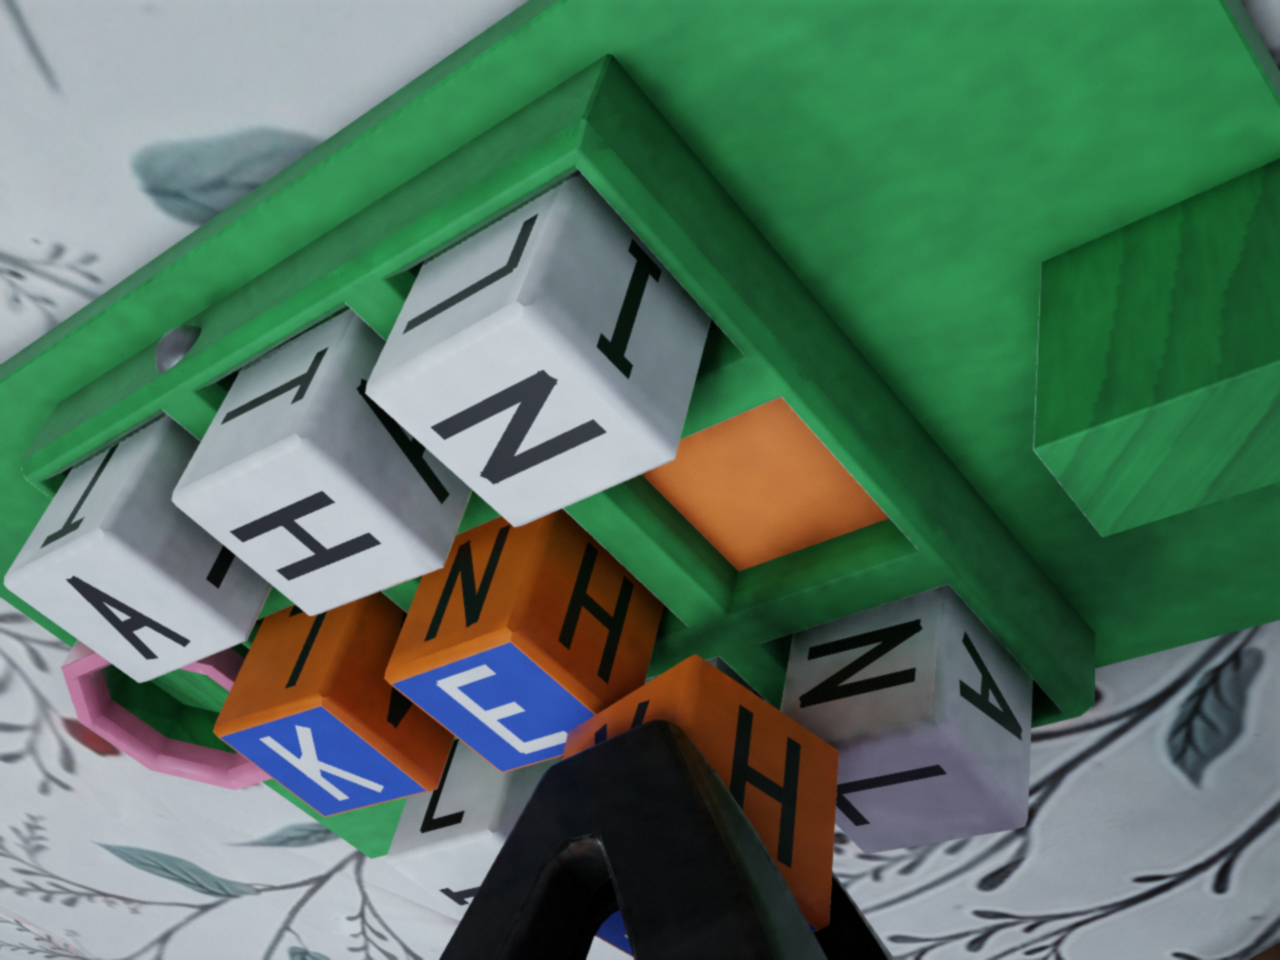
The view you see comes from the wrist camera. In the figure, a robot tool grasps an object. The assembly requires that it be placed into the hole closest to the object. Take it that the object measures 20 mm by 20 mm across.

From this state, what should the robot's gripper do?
Tilt the object's back end 3° left and 4° away from the camera, pivoting on its leading end. Twist it 11° clockwise, as seen from its back end. Shift the object 14.1 mm towards the camera. Then guide it straight in.
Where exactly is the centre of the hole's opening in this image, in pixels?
(753, 515)
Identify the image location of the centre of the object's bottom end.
(702, 737)
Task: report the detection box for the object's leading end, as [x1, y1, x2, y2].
[563, 645, 846, 818]
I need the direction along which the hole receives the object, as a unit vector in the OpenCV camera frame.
[0.20, -0.72, 0.66]
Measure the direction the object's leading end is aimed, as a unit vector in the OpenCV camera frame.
[0.14, -0.69, 0.71]
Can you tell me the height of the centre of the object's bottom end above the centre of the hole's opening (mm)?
17.7
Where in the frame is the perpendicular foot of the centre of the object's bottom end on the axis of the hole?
(723, 656)
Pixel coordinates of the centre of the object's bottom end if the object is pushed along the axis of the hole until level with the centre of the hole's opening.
(731, 599)
